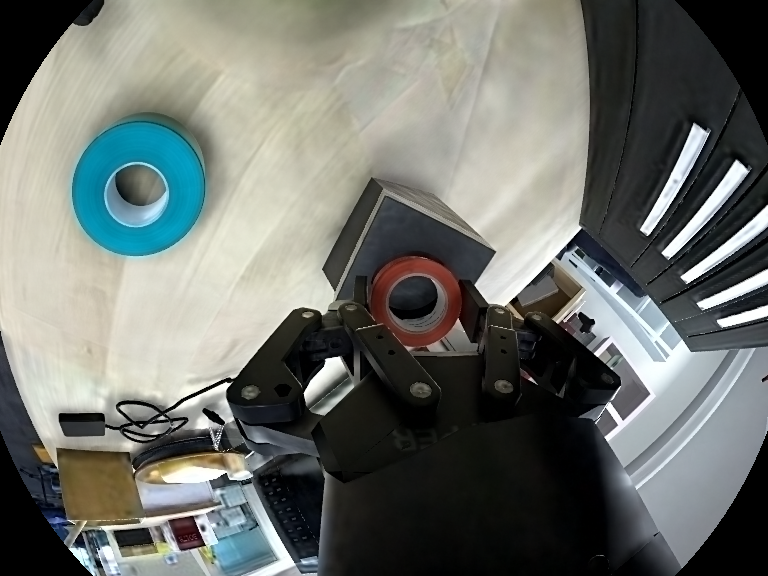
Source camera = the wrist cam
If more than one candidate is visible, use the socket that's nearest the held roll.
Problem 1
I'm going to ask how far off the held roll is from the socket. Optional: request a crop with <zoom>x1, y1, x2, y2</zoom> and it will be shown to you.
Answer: <zoom>320, 210, 480, 370</zoom>
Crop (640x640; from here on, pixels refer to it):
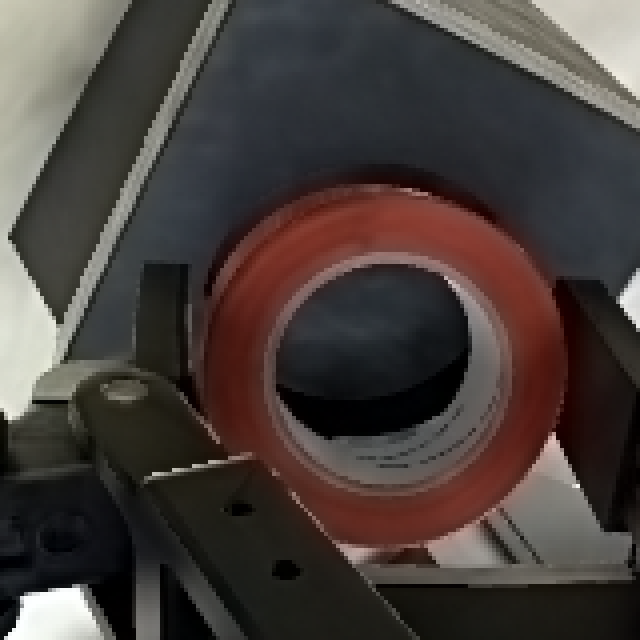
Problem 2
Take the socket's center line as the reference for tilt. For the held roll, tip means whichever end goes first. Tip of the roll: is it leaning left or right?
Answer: Left.
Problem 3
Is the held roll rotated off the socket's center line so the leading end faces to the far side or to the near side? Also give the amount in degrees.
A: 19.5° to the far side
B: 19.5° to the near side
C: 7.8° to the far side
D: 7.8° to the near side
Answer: A
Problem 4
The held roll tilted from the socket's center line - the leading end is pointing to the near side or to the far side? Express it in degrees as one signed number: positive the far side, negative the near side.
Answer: +19.5
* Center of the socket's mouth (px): (364, 308)
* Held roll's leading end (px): (369, 347)
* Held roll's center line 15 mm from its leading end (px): (384, 368)
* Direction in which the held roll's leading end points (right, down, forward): [-0.05, -0.17, 0.98]
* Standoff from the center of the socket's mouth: 14 mm
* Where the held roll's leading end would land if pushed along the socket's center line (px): (358, 303)
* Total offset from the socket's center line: 1 mm
